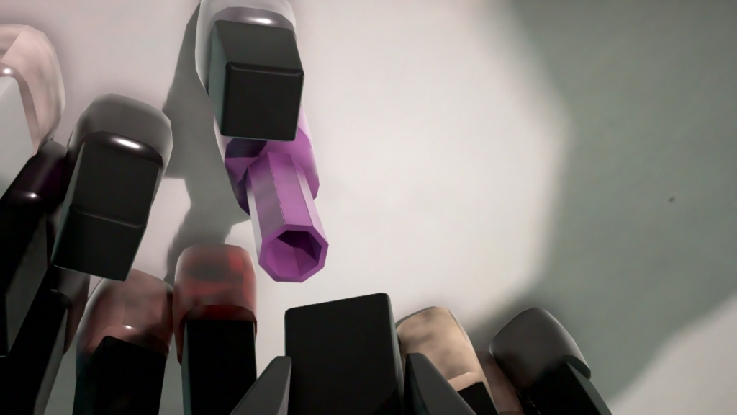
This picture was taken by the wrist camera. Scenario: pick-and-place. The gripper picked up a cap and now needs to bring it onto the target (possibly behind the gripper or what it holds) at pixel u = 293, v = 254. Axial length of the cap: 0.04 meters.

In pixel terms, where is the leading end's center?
[344, 342]
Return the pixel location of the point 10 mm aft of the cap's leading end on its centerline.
[347, 378]
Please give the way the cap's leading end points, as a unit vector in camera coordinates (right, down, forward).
[-0.07, -0.46, 0.89]
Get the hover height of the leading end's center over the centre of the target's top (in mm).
22.3
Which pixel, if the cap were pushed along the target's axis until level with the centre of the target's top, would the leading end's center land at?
[324, 276]
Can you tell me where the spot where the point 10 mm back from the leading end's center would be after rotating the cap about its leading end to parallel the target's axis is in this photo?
[356, 378]
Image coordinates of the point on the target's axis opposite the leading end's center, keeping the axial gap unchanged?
[309, 318]
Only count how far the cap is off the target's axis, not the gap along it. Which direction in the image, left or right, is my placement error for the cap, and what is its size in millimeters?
Right, 5.1 mm
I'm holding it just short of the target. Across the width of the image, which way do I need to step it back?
To the left.
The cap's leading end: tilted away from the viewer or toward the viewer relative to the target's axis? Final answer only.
Away
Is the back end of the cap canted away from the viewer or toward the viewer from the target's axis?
Toward
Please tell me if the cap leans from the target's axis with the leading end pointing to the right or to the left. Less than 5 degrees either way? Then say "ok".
Right
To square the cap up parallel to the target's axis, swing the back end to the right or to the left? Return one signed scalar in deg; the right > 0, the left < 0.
+8.8
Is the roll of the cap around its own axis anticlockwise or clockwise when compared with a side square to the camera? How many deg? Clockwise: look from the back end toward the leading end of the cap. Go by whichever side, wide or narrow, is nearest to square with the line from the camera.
7.1 degrees anticlockwise
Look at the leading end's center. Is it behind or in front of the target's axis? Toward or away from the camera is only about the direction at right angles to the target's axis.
Behind
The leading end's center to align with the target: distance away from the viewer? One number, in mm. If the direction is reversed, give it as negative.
-7.7
